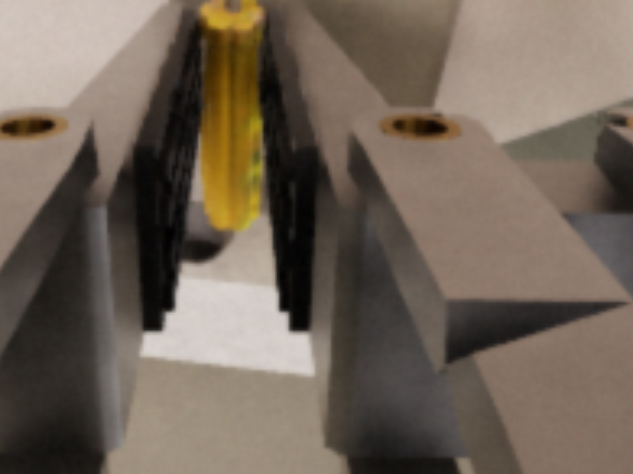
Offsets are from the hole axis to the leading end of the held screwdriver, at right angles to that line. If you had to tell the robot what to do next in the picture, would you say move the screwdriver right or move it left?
I'd say move it left.
